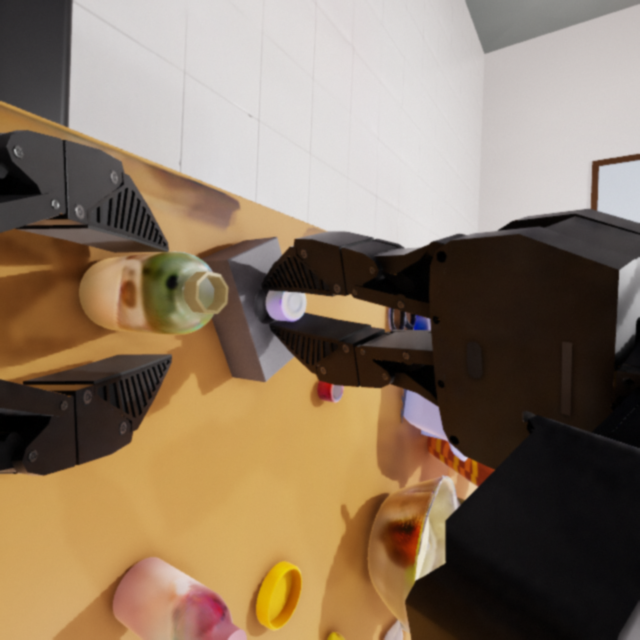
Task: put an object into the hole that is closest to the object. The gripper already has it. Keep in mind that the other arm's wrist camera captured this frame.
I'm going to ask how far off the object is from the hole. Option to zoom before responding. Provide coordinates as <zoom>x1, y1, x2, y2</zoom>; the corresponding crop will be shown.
<zoom>230, 260, 330, 360</zoom>
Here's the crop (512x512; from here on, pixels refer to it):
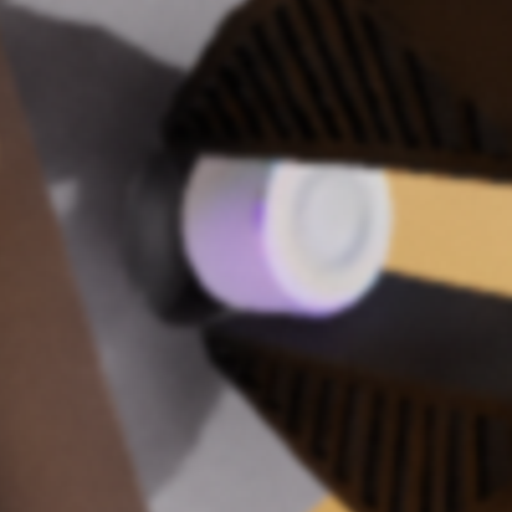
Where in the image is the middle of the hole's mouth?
(187, 232)
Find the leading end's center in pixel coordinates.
(246, 217)
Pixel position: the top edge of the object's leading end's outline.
(249, 126)
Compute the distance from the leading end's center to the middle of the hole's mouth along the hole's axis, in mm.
5.0 mm
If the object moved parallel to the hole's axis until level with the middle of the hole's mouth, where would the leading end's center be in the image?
(216, 217)
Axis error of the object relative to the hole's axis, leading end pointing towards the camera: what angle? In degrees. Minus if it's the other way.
-8
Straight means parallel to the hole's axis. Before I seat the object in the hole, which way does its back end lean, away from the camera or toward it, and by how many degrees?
Toward the camera, by 8 degrees.
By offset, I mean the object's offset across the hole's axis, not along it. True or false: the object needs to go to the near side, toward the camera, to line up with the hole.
True
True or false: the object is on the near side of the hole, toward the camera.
False
